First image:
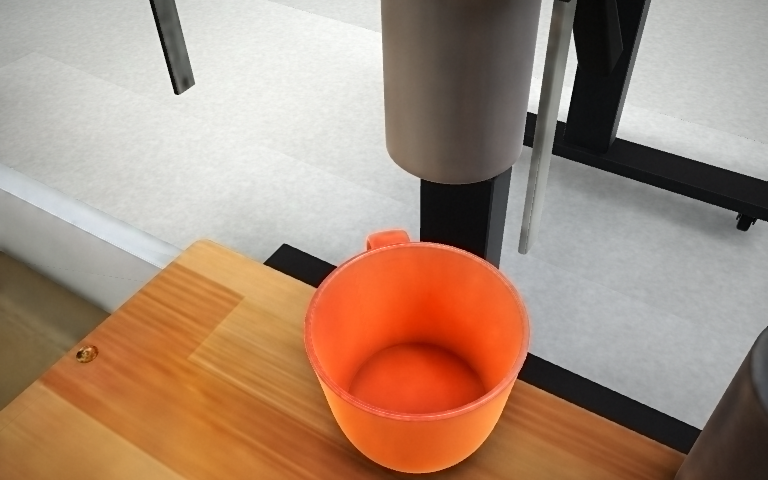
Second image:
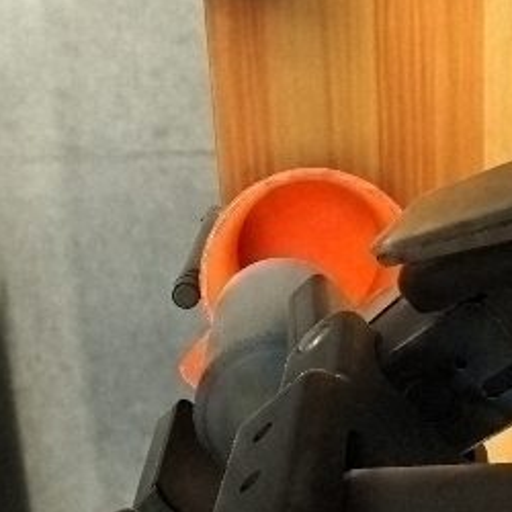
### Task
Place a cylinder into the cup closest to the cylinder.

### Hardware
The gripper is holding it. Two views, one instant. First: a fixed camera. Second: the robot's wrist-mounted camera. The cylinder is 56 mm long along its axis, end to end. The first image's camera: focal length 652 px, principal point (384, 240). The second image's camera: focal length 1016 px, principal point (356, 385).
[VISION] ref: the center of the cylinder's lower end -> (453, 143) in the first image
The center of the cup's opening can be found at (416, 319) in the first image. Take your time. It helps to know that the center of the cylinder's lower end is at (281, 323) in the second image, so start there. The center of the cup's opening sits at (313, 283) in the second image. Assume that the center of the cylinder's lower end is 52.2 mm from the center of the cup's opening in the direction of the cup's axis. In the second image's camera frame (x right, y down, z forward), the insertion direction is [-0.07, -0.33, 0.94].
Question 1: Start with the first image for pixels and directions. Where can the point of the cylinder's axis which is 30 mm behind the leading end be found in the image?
(460, 2)

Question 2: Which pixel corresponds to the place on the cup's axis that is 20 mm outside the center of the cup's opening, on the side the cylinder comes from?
(416, 266)

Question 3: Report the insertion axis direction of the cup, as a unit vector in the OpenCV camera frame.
[0.03, 0.71, 0.70]

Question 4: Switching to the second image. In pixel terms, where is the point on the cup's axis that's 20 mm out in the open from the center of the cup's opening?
(316, 302)

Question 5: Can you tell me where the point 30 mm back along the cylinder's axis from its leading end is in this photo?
(281, 370)

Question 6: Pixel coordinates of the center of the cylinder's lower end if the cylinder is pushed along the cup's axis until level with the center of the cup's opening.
(280, 268)

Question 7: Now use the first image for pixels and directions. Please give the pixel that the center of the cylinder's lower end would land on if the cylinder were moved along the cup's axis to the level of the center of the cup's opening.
(445, 304)

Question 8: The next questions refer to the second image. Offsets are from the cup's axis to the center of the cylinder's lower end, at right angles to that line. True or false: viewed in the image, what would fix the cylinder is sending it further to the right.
True

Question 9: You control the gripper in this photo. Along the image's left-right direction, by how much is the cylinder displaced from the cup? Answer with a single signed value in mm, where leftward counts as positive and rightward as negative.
+8 mm

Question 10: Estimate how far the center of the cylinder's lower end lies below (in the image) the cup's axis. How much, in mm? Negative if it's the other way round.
-4

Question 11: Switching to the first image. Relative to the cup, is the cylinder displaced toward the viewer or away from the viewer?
Away from the viewer

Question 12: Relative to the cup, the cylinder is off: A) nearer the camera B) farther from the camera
B
